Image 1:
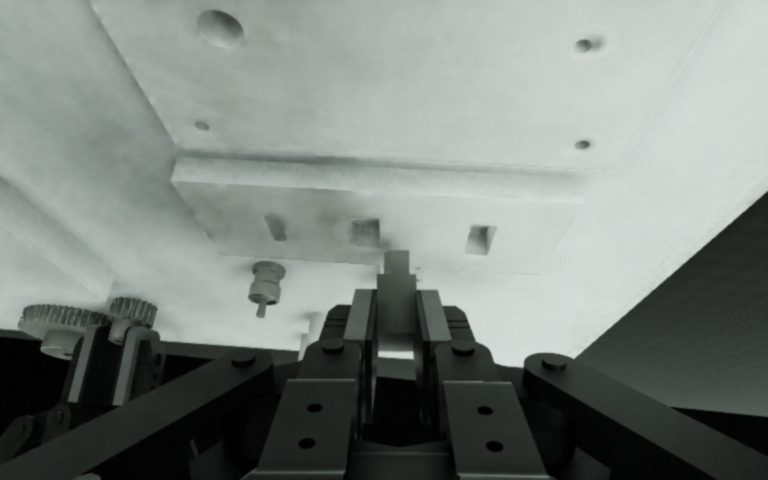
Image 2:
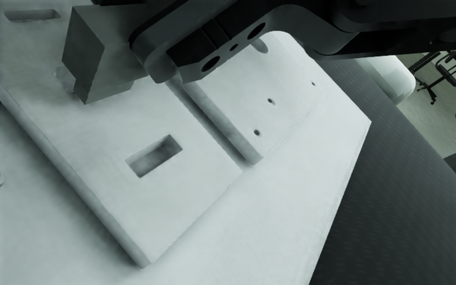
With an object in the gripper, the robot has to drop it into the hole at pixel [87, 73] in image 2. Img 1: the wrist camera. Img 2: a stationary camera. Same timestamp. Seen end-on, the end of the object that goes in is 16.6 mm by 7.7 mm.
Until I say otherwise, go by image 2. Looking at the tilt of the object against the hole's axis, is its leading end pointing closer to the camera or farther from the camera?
farther
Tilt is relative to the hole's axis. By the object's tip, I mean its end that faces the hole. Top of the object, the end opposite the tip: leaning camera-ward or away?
Camera-ward
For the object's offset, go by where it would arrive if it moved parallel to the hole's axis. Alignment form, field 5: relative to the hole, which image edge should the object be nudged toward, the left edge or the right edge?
Left edge
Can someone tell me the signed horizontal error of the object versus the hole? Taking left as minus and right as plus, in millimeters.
+5 mm
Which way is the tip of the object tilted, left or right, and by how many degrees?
Left, 2 degrees
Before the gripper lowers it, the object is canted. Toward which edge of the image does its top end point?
Right
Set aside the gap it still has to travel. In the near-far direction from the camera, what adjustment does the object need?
Move it farther from the camera.
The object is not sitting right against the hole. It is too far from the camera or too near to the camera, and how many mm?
Too near to the camera, by 11 mm.
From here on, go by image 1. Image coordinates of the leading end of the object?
[396, 261]
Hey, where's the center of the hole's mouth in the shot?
[363, 233]
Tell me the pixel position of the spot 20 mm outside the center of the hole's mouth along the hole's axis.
[357, 291]
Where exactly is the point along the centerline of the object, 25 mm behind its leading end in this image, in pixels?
[396, 337]
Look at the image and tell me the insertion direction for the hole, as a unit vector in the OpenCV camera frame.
[0.08, -0.89, 0.45]
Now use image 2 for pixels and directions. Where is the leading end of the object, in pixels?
[101, 87]
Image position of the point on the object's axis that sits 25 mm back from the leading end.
[125, 27]
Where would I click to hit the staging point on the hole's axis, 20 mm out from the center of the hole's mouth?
[99, 27]
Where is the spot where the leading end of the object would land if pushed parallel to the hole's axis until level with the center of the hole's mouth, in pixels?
[97, 100]
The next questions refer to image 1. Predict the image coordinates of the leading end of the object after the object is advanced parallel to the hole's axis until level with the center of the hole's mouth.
[398, 241]
